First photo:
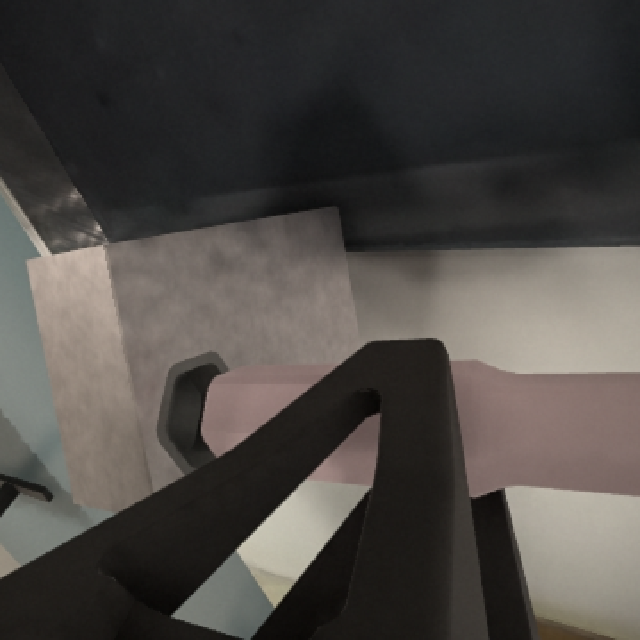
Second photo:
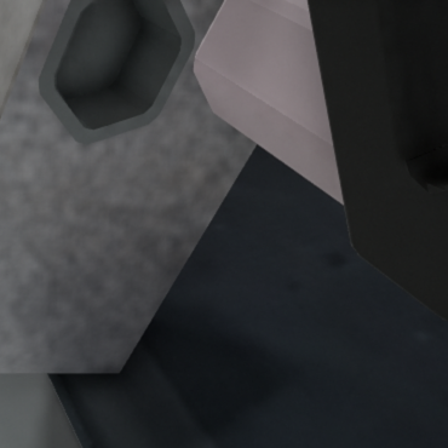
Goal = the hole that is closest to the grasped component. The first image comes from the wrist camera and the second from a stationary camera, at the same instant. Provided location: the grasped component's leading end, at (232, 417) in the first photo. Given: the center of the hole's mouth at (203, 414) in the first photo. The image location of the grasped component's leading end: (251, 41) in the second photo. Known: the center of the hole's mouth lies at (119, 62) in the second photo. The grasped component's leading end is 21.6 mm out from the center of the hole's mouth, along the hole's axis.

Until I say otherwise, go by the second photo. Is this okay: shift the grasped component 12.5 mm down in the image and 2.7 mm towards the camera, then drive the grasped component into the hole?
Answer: Yes. It's already straight, so go ahead.
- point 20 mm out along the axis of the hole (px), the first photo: (265, 418)
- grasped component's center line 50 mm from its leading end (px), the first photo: (455, 426)
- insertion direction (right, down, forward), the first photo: [-0.72, 0.08, 0.69]
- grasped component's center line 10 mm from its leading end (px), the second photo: (298, 66)
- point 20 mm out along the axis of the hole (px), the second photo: (186, 106)
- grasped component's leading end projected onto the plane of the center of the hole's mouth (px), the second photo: (168, 0)
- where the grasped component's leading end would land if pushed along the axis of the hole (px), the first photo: (165, 413)
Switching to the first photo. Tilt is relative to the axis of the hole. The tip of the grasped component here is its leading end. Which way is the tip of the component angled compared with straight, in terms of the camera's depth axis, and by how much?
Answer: Toward the camera, 2°
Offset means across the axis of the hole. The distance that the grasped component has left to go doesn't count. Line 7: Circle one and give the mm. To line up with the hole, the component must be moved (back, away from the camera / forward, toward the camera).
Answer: Back, away from the camera, 12.7 mm
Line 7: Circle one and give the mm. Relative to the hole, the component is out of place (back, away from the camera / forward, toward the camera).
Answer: Forward, toward the camera, 12.7 mm
